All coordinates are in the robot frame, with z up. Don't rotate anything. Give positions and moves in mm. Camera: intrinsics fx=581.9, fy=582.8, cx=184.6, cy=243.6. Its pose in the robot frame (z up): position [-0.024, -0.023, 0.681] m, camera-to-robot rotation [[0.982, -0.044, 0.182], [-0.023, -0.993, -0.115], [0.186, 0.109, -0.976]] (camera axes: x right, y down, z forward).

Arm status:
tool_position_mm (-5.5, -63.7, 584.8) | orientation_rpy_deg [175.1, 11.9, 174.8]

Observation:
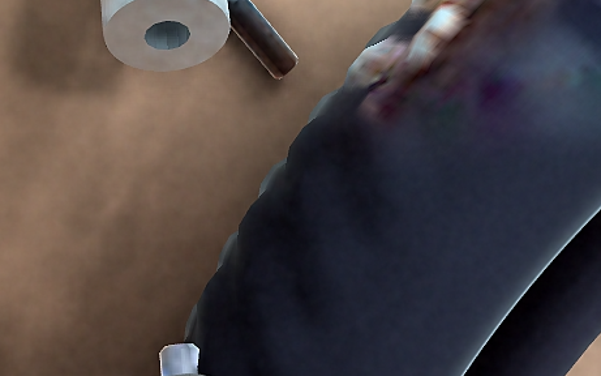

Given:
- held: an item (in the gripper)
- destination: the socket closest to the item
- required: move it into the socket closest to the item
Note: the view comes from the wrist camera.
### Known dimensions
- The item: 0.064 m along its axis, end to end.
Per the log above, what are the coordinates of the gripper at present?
(-5.5, -63.7, 584.8)
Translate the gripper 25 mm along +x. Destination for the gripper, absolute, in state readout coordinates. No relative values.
(19.5, -63.7, 584.8)
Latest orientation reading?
[175.1, 11.9, 174.8]
